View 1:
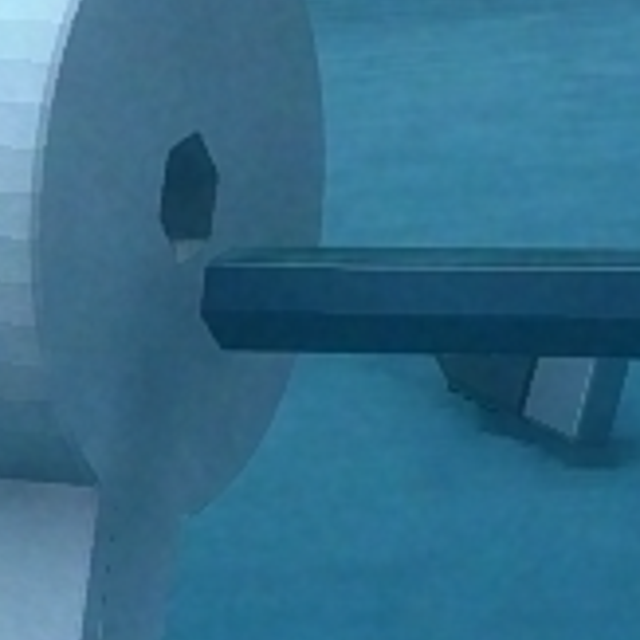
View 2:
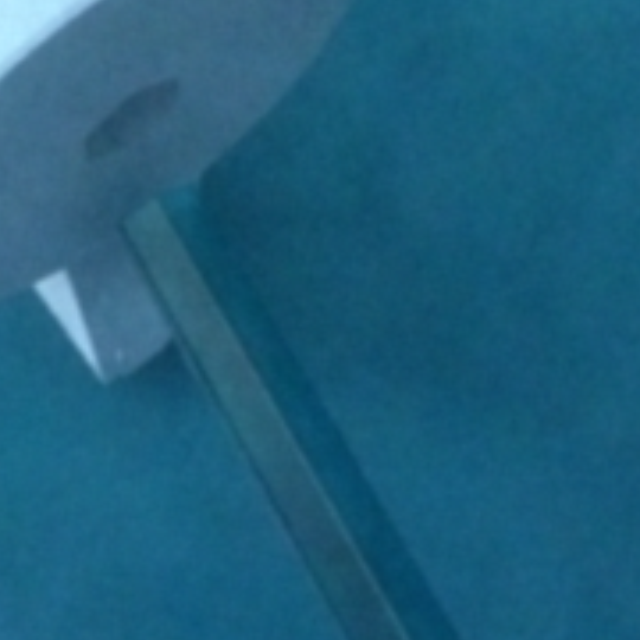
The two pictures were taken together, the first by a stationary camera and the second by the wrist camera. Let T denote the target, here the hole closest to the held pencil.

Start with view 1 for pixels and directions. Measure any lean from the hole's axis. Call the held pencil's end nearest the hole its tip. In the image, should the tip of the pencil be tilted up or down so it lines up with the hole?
up
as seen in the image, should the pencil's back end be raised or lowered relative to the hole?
it should be lowered.
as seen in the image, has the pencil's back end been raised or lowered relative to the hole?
it's been raised.
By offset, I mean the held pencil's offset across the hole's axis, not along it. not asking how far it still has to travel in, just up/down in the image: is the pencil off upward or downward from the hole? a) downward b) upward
a
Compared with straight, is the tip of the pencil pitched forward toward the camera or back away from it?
The tip is pitched back away from the camera.
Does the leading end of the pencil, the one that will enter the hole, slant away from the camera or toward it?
away
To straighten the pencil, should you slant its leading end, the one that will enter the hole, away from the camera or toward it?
toward
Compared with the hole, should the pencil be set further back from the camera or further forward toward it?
Further back
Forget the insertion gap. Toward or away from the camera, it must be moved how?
Away from the camera
